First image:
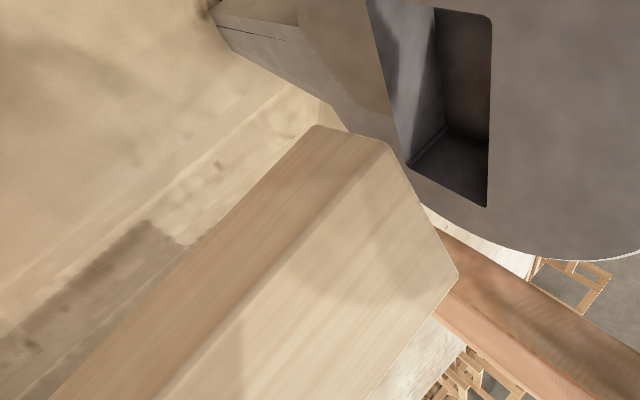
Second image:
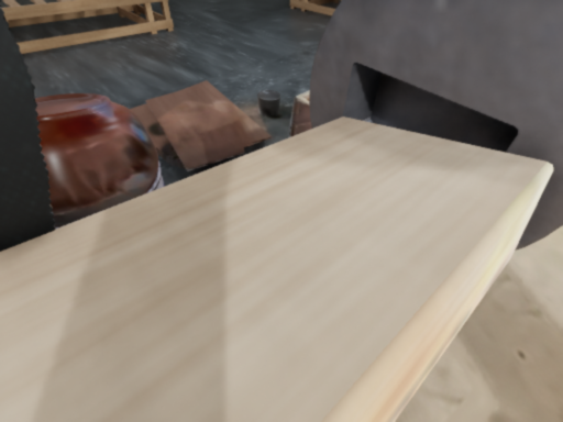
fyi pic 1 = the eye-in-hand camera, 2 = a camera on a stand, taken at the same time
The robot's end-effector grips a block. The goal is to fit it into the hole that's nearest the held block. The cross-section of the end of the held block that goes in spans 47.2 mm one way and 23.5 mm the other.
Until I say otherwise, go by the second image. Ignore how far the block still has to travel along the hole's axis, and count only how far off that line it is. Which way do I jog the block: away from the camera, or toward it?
away
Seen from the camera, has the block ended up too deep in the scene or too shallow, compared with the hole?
Too shallow
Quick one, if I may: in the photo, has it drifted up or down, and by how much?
Down, 12.1 mm
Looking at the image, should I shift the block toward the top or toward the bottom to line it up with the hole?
Shift it toward the top of the image.
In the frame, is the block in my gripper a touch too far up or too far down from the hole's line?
down
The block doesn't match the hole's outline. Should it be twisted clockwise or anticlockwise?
clockwise
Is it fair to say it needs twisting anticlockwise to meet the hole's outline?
No
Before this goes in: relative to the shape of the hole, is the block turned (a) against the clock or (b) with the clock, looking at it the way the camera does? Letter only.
a
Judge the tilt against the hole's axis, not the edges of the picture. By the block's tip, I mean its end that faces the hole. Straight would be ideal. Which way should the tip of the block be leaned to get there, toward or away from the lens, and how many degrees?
Toward the lens, 4°
